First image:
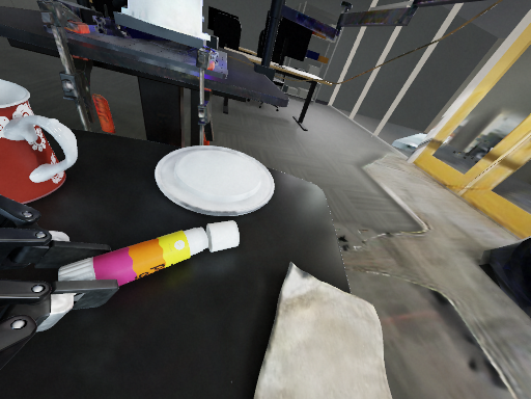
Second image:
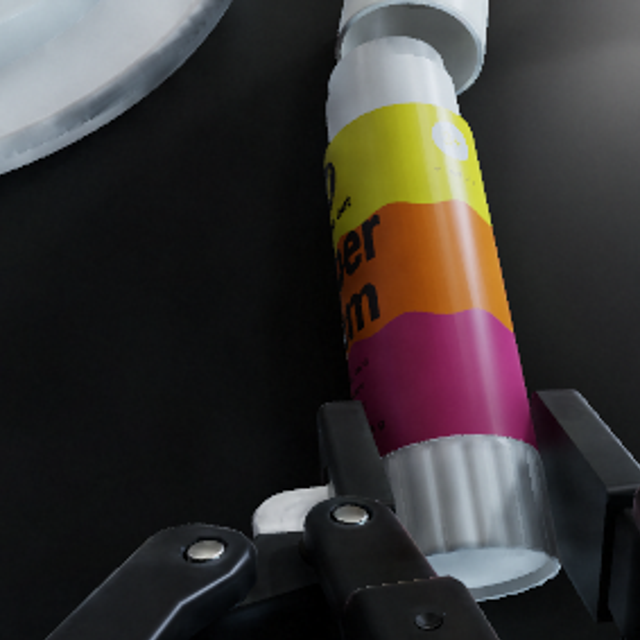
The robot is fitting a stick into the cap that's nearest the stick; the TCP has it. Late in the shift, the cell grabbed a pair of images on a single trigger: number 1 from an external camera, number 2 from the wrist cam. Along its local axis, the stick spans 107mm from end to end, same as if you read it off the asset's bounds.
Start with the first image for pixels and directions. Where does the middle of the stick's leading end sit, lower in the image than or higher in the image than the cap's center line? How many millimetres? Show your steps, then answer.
Leading end at [204, 237], cap at [209, 237]
Gap along the axis ≈ 4.4 mm
Pushed straight in, it lands at [208, 236]
Its miss has a component of 1.5 px toward the top of the picture
Scale that way ≈ 0.92 px/mm
Offset = 1.5 / 0.92 = 1.6 mm
Final answer: Higher, 1.6 mm
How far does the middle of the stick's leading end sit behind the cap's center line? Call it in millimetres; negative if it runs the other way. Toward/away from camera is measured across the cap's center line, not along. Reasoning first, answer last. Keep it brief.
The first image: leading end at [204, 237], cap at [209, 237]
The second image: leading end at [385, 80], cap at [408, 56]
Let g be the gap along the axis, d the offset away from the first image's camera, and s the offset downward in the first image
s ≈ -1.6 mm
In the first image it looks 5.1 mm out along the axis: 0.99 g + 0.17 d = 5.1
In the second image it looks -4.0 mm across the axis (right is positive): -0.61 d + 0.8 s = -4.0
Solving: g = 4.4 mm, d = 4.5 mm
Final answer: 4.5
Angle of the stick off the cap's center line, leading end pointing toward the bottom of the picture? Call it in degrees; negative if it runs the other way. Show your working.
Leading end at [204, 237]
50 mm back along its center line: [152, 255]
If it were straight, that would be at [151, 246]
The difference has a component of 8.6 px toward the bottom of the picture
At about 1.07 px/mm, that's 8.6 / 1.07 = 8.0 mm
Its rear end leans asin(8.0 / 50) = 9° that way, so its leading end points toward the top of the picture
Final answer: -9
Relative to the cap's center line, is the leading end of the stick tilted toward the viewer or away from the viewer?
Away
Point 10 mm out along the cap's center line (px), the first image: [199, 239]
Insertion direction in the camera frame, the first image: [0.88, -0.09, 0.47]
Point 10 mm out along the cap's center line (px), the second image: [403, 93]
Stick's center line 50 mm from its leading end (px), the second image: [418, 279]
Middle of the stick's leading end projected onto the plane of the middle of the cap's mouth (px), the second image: [388, 64]
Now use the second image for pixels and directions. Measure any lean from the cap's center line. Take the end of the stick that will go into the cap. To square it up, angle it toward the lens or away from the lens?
Toward the lens
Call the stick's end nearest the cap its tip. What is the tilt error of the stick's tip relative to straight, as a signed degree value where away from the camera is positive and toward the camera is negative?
+2°
